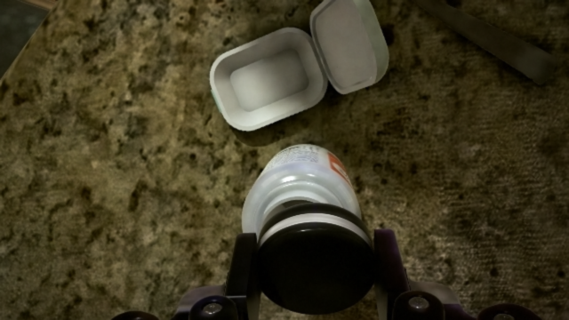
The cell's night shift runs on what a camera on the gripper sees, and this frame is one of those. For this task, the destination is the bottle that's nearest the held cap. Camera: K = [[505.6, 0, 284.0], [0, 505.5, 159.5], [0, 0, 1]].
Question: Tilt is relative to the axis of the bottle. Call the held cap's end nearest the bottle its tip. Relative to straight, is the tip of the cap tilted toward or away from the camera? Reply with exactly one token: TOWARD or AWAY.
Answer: TOWARD
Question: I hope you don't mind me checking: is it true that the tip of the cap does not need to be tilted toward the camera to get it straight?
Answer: Yes
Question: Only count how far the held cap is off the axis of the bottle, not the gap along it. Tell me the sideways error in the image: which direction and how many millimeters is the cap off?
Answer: Right, 5.9 mm
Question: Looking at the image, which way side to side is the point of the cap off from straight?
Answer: Left
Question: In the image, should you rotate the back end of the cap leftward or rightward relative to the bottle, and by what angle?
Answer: Leftward, 2.3°
